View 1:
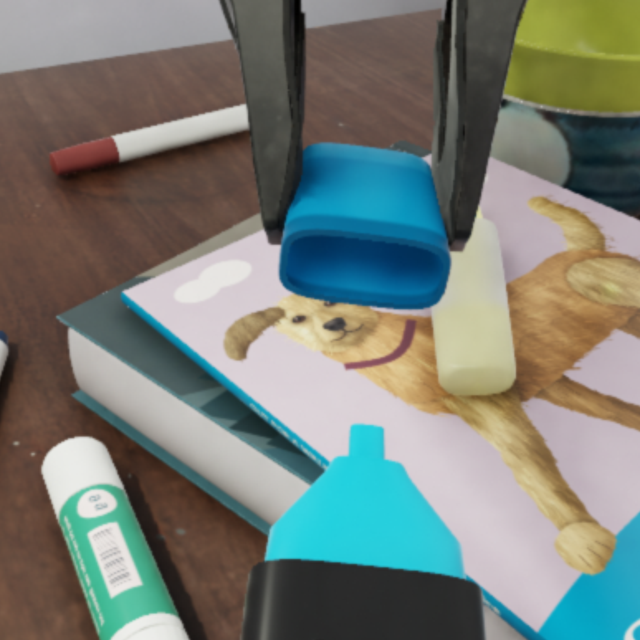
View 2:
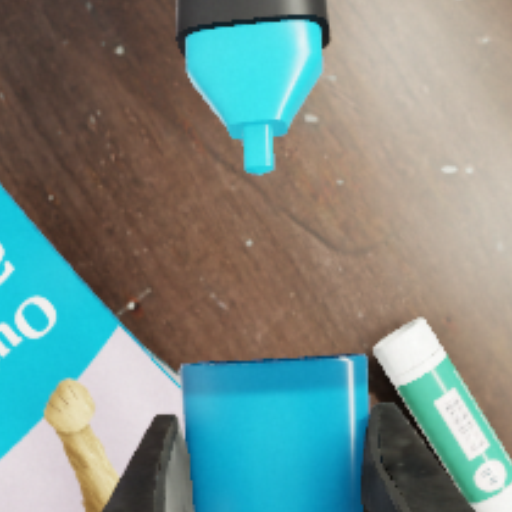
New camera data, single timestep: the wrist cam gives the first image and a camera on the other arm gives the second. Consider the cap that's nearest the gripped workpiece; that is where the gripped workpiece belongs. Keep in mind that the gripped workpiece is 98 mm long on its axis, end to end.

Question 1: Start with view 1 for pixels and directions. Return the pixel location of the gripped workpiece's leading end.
(367, 425)
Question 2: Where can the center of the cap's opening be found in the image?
(364, 270)
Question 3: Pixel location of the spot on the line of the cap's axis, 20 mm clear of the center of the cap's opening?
(364, 349)
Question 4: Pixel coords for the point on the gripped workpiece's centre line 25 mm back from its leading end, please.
(363, 592)
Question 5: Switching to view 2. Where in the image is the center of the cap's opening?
(273, 360)
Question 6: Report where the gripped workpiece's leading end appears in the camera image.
(259, 174)
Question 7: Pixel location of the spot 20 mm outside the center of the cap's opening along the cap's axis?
(266, 226)
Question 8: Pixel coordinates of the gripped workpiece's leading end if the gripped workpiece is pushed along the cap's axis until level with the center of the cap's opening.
(269, 359)
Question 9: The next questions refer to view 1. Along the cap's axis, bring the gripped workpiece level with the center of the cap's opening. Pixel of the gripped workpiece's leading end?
(366, 300)
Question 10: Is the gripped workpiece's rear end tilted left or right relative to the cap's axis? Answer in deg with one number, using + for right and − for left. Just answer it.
-1
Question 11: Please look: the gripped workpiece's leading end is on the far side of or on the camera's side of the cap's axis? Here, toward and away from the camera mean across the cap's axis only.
Far side
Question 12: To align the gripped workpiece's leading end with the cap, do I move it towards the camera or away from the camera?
Towards
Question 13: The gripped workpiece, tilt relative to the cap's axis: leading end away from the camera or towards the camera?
Towards
